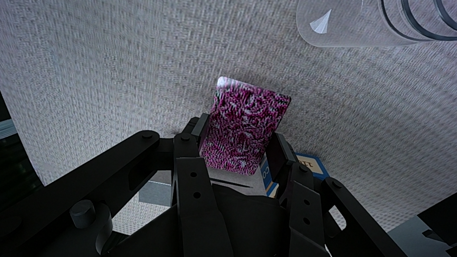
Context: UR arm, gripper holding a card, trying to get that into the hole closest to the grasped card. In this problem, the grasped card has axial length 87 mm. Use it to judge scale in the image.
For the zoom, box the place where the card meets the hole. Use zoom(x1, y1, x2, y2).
zoom(140, 70, 280, 210)
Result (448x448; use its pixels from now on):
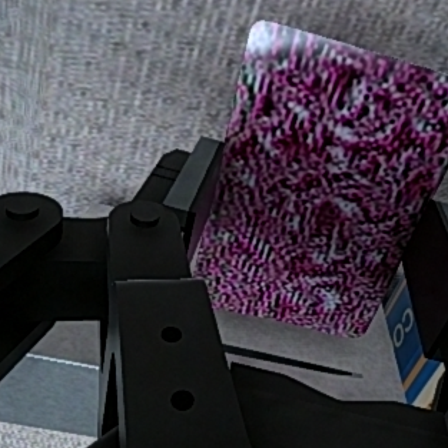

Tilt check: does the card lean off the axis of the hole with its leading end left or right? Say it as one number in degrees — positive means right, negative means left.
0.8

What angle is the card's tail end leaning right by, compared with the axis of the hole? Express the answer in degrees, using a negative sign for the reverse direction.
-0.8

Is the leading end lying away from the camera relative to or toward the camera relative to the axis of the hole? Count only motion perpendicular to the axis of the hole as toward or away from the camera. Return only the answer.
Away

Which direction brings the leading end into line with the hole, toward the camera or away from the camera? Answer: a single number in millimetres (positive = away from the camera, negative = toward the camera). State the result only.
-7.8
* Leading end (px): [276, 321]
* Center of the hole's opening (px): [262, 355]
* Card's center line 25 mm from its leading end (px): [298, 260]
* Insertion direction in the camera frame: [-0.28, 0.84, 0.47]
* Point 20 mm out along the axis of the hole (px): [279, 309]
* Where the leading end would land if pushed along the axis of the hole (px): [270, 338]
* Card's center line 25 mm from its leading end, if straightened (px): [299, 260]
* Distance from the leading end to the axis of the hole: 7.8 mm
